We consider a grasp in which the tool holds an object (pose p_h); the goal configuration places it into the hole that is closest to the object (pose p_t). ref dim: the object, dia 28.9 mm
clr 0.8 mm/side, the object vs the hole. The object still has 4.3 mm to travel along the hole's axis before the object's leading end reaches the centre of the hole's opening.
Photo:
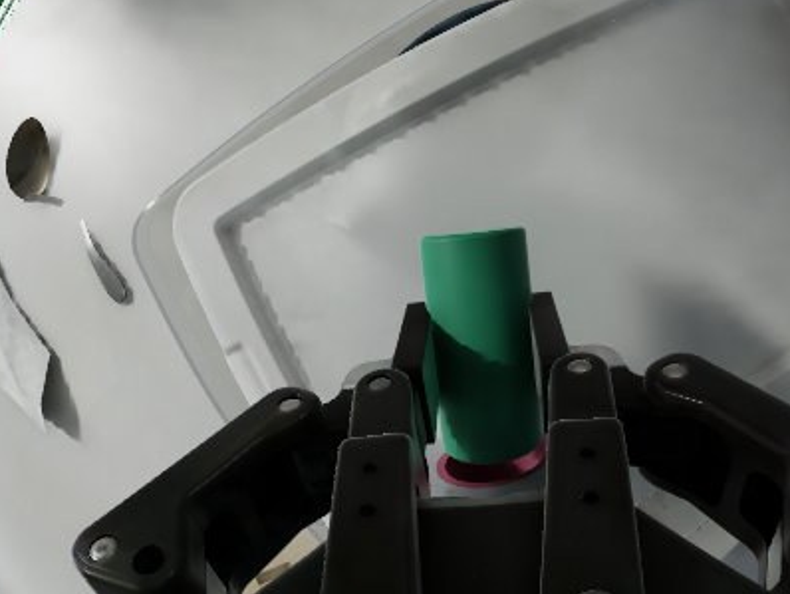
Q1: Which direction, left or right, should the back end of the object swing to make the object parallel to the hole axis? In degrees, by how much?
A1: left, 6 deg
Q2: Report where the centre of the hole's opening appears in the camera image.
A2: (495, 455)
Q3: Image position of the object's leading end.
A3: (492, 442)
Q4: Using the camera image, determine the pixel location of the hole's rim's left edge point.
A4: (444, 466)
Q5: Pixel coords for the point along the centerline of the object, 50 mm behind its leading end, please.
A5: (476, 273)
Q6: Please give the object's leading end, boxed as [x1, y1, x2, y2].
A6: [443, 423, 542, 466]
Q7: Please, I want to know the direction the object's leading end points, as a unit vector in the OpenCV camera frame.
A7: [0.10, 0.99, 0.03]
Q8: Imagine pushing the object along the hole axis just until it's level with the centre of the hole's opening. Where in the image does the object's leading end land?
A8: (495, 455)
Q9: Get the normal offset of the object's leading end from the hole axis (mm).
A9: 0.1 mm
